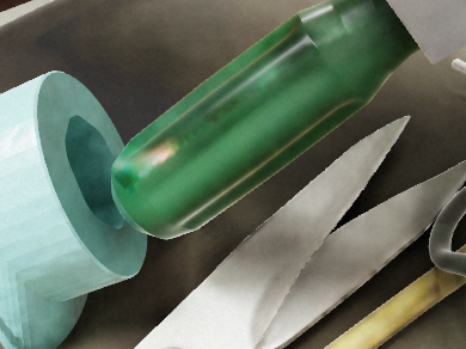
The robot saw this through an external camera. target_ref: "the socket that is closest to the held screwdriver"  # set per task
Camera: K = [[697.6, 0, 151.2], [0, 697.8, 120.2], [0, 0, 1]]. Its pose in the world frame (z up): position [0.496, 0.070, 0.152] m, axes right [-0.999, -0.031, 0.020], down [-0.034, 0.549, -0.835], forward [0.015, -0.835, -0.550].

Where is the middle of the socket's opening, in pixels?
(97, 171)
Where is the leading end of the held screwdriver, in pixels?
(130, 209)
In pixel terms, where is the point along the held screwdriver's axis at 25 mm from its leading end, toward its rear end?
(203, 154)
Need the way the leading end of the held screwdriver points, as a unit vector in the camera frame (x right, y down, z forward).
[-0.72, 0.58, 0.39]
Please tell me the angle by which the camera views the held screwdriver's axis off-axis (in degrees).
61
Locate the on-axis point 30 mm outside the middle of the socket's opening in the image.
(201, 129)
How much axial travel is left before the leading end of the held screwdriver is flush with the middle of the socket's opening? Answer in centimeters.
0.53 cm
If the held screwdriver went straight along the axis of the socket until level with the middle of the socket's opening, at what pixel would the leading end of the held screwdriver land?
(111, 215)
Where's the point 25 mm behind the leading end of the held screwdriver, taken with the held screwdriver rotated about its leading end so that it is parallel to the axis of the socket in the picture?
(219, 174)
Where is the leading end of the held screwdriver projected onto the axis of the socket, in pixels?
(115, 164)
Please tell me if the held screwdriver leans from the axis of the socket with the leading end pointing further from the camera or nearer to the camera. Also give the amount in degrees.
9° further
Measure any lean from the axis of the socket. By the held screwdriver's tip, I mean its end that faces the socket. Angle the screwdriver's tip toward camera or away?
toward
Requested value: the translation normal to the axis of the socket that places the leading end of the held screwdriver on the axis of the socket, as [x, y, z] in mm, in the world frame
[4.3, -8.3, 7.9]
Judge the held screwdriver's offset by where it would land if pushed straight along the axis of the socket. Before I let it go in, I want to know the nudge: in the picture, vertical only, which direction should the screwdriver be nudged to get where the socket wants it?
Up
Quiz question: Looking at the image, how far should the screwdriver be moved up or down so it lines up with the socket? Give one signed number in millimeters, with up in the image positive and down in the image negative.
+12.1 mm
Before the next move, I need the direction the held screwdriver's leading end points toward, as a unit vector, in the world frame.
[0.70, 0.01, -0.71]
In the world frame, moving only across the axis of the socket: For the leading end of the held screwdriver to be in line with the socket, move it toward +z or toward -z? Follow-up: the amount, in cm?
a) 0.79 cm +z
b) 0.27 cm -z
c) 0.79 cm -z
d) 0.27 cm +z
a
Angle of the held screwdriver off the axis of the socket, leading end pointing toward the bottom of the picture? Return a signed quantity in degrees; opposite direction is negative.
14
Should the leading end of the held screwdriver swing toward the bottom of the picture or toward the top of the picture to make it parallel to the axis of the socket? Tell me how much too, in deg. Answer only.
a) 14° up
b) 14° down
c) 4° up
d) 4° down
a
